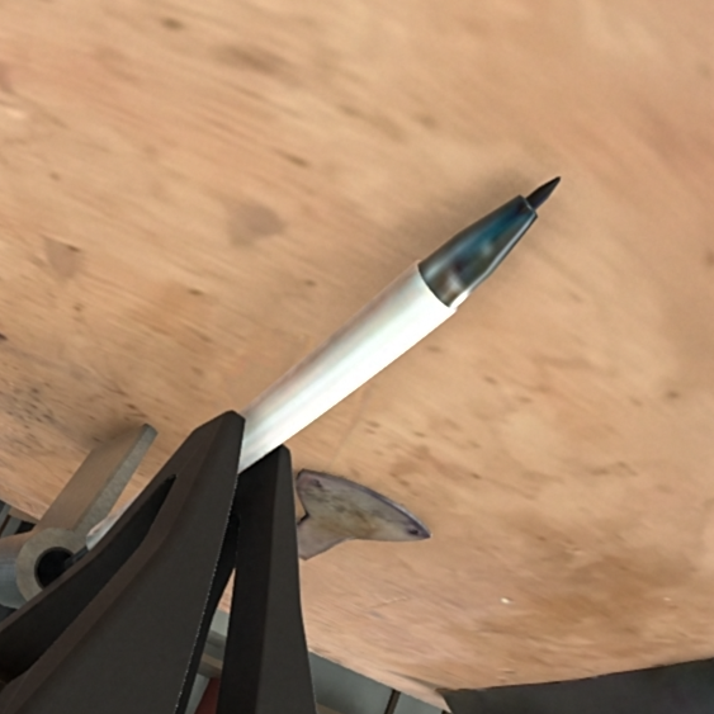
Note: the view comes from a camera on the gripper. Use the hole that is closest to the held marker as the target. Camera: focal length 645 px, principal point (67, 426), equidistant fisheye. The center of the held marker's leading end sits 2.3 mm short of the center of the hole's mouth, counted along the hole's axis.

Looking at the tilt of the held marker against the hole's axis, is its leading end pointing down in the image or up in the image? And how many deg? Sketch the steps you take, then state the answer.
Leading end at (69, 566)
50 mm back along its center line: (166, 496)
If it were straight, that would be at (151, 563)
The difference has a component of 66.6 px up in the image
At about 4.66 px/mm, that's 66.6 / 4.66 = 14.3 mm
Its back end leans asin(14.3 / 50) = 17° that way, so its leading end points down in the image
=> 17° down
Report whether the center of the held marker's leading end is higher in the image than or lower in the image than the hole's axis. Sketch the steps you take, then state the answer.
Leading end at (69, 566), hole at (57, 571)
Gap along the axis ≈ 2.3 mm
Pushed straight in, it lands at (66, 566)
Its miss has a component of 4.1 px up in the image
Scale that way ≈ 3.51 px/mm
Offset = 4.1 / 3.51 = 1.2 mm
=> higher
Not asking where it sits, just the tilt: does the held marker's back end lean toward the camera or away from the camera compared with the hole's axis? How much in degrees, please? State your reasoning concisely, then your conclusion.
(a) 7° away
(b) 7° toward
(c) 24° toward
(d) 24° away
Leading end at (69, 566)
50 mm back along its center line: (166, 496)
If it were straight, that would be at (151, 563)
The difference has a component of 23.8 px away from the camera
At about 4.12 px/mm, that's 23.8 / 4.12 = 5.8 mm
Its back end leans asin(5.8 / 50) = 7° that way, so its leading end points toward the camera
=> a
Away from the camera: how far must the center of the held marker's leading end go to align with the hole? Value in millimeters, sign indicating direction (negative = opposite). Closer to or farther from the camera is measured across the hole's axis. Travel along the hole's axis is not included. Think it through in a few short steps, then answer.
Leading end at (69, 566), hole at (57, 571)
Gap along the axis ≈ 2.3 mm
Pushed straight in, it lands at (66, 566)
Its miss has a component of 9.2 px away from the camera
Scale that way ≈ 3.34 px/mm
Offset = 9.2 / 3.34 = 2.8 mm
=> -2.8
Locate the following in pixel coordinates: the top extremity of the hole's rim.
(57, 549)
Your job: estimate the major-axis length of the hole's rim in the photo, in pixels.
43
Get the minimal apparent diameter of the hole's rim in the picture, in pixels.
41
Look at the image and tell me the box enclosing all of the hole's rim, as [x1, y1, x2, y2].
[36, 549, 78, 592]
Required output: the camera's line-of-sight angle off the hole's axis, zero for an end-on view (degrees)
19
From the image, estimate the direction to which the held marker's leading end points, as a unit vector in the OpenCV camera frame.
[-0.42, 0.48, 0.77]
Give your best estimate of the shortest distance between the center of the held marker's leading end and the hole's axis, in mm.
3.0
